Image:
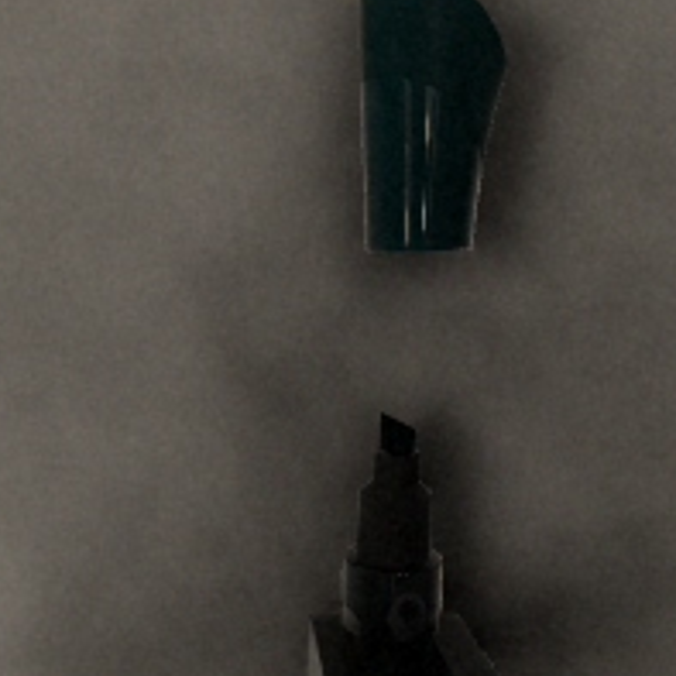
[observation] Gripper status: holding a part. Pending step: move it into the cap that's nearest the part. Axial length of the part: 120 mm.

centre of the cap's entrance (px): [418, 250]
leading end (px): [393, 413]
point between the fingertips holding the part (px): [380, 664]
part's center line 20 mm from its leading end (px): [389, 531]
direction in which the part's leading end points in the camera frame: [0.00, -0.97, -0.22]
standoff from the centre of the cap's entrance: 25.6 mm
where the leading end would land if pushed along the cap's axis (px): [397, 250]
